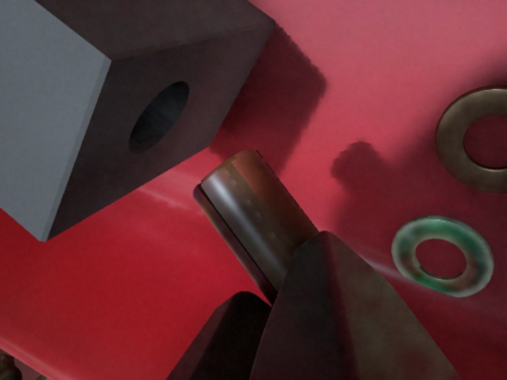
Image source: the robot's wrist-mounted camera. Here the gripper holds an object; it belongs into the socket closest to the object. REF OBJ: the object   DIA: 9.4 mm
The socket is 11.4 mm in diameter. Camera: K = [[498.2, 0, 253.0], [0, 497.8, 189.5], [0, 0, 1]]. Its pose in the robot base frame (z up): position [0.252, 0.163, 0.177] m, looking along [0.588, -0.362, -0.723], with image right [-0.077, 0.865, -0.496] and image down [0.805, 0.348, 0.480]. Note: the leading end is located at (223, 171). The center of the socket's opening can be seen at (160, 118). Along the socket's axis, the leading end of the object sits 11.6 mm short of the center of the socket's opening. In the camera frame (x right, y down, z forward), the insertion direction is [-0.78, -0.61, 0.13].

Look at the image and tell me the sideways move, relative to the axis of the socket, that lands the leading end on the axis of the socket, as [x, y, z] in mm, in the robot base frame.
[2.2, -0.8, -3.0]
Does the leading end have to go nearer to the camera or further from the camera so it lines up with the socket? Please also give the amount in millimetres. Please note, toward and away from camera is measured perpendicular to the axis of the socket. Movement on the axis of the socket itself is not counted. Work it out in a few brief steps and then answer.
Leading end at (223, 171), socket at (160, 118)
Gap along the axis ≈ 11.6 mm
Pushed straight in, it lands at (149, 113)
Its miss has a component of 11.5 px nearer to the camera
Scale that way ≈ 3.01 px/mm
Offset = 11.5 / 3.01 = 3.8 mm
=> further, 3.8 mm
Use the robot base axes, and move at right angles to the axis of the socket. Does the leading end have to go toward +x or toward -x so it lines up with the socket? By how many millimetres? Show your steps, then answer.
Move toward the bottom of the picture ≈ -0.4 mm, along [0.68, -0.26, 0.69]
Move further from the camera ≈ 3.8 mm, along [0.64, -0.24, -0.73]
x: -0.4 × 0.68 + 3.8 × 0.64 = 2.2 mm
=> +x, 2.2 mm
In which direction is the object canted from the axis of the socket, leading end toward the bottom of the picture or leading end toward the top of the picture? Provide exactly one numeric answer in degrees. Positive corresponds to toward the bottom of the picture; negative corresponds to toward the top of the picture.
-15
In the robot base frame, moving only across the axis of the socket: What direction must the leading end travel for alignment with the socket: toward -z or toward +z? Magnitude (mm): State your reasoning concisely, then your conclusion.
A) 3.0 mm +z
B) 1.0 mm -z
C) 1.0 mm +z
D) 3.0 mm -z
Move toward the bottom of the picture ≈ -0.4 mm, along [0.68, -0.26, 0.69]
Move further from the camera ≈ 3.8 mm, along [0.64, -0.24, -0.73]
z: -0.4 × 0.69 + 3.8 × -0.73 = -3.0 mm
=> D
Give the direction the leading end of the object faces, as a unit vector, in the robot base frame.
[-0.52, -0.83, -0.17]
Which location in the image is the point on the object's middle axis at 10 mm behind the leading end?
(274, 239)
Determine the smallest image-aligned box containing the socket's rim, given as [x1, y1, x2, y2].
[128, 81, 189, 153]
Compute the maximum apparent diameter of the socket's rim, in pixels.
89 px
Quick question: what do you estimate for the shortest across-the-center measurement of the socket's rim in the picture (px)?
33 px
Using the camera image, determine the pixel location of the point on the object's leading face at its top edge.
(255, 147)
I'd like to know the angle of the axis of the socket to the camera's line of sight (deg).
69 degrees
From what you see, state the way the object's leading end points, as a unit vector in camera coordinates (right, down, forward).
[-0.60, -0.79, 0.12]
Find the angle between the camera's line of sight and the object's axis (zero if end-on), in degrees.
79 degrees
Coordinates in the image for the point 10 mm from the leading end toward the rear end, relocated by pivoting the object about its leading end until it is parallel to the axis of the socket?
(290, 224)
